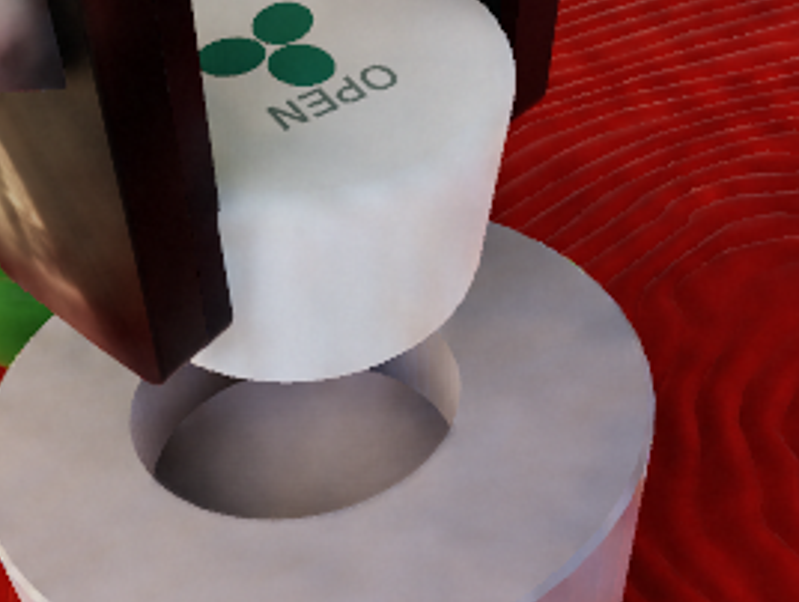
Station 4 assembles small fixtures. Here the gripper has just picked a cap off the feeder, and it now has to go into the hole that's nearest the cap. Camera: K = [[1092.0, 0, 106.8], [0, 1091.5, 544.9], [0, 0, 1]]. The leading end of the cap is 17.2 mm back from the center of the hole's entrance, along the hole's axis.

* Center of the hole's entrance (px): (288, 394)
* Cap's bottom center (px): (288, 248)
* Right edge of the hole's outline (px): (457, 366)
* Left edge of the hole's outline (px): (129, 422)
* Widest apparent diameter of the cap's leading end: 369 px
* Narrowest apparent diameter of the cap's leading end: 260 px
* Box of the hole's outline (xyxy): [129, 289, 460, 519]
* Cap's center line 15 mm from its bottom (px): (292, 89)
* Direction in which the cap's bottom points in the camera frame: [0.12, 0.52, 0.85]
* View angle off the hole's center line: 47°
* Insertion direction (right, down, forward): [0.24, 0.63, 0.74]
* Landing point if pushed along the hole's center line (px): (309, 399)

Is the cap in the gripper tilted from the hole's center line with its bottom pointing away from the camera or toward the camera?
Away

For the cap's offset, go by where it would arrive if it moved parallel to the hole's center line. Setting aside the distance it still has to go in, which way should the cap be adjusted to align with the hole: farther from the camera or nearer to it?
Farther

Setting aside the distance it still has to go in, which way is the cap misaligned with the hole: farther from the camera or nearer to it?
Nearer

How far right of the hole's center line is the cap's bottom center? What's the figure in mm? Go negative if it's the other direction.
1.9

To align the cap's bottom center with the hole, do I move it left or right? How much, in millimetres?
Left, 1.9 mm
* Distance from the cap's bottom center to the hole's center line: 2.2 mm
